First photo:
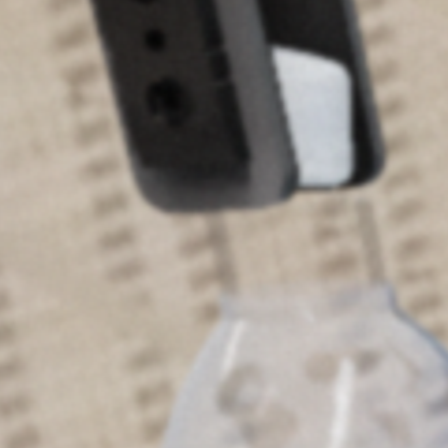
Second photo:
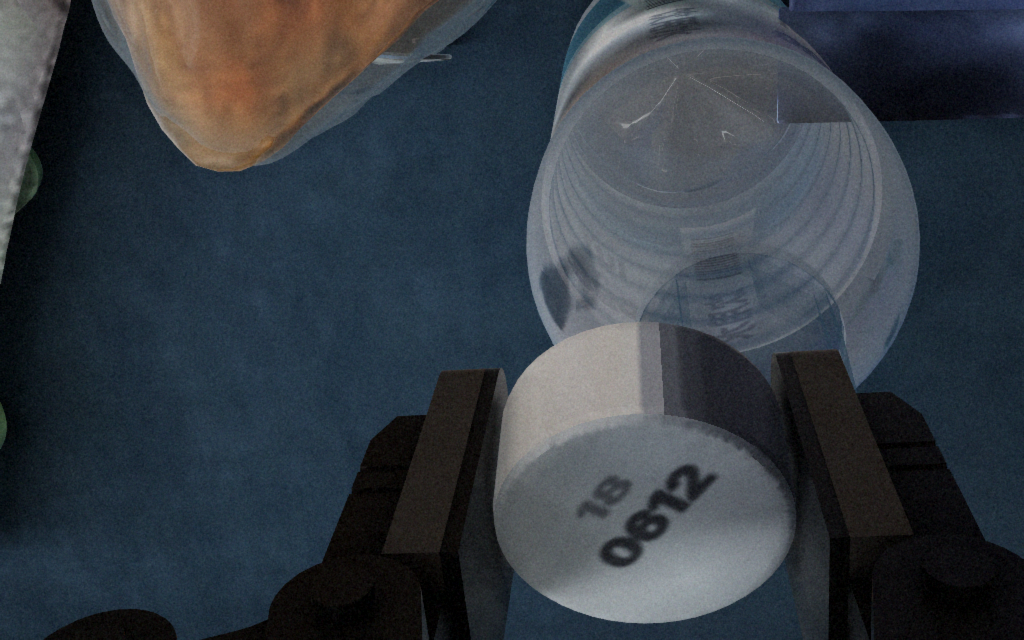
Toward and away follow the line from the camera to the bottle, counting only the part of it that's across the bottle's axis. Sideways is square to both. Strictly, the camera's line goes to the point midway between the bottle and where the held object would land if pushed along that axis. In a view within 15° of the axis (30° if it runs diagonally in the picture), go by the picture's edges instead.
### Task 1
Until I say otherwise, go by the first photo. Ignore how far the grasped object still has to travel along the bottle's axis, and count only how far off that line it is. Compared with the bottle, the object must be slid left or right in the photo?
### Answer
Right
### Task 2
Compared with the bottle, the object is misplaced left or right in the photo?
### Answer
Left
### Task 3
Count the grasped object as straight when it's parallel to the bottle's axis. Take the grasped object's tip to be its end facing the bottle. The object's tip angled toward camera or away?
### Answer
away
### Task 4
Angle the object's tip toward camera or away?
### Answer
toward
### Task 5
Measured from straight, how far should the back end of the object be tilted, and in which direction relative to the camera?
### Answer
4°, away from the camera
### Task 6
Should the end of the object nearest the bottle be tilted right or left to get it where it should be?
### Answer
right
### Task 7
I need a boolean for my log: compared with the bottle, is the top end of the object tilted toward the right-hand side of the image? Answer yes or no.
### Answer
yes
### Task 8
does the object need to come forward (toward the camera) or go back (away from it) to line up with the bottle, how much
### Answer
back, 11.4 mm
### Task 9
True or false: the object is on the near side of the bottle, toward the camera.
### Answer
True
